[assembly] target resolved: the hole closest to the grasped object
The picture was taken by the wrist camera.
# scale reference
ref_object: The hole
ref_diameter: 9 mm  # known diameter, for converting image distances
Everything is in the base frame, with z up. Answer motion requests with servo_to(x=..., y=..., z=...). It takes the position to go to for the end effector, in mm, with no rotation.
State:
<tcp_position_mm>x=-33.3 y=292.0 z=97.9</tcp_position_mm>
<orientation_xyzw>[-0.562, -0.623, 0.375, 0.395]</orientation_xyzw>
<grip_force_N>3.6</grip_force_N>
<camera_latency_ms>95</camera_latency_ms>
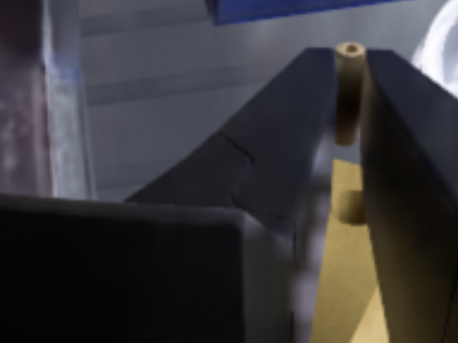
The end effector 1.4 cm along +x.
servo_to(x=-19.3, y=292.0, z=97.9)
